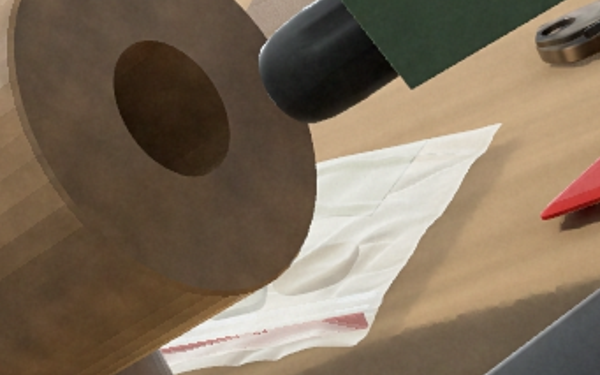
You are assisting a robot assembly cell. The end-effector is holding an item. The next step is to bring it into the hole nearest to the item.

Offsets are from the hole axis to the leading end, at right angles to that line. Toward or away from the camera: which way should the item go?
Toward the camera
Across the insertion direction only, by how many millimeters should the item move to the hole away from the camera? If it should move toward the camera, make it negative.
-3.7 mm
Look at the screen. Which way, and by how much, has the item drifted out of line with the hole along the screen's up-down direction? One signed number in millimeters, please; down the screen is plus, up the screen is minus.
+4.5 mm
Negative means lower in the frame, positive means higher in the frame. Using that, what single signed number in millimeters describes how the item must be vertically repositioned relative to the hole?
+4.5 mm
